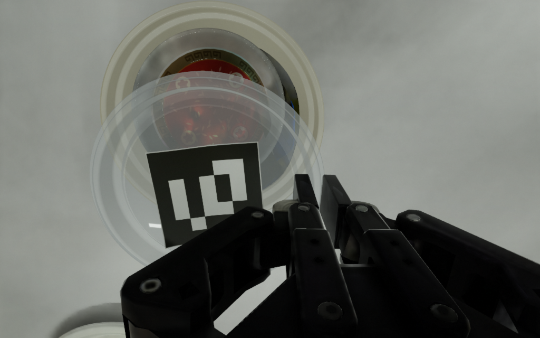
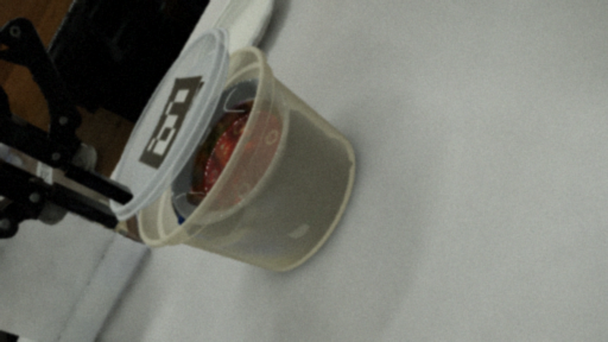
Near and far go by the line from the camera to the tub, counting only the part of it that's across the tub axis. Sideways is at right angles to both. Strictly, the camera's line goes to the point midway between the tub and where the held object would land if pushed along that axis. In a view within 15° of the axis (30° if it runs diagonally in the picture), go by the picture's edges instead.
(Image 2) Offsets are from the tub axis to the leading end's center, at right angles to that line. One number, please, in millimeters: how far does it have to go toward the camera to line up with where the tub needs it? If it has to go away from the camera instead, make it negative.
+33.4 mm

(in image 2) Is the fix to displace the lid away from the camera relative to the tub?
No

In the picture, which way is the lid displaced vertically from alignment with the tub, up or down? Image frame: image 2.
Up

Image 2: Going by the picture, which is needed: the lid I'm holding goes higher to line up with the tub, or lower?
lower

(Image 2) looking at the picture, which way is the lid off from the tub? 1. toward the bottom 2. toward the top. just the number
2
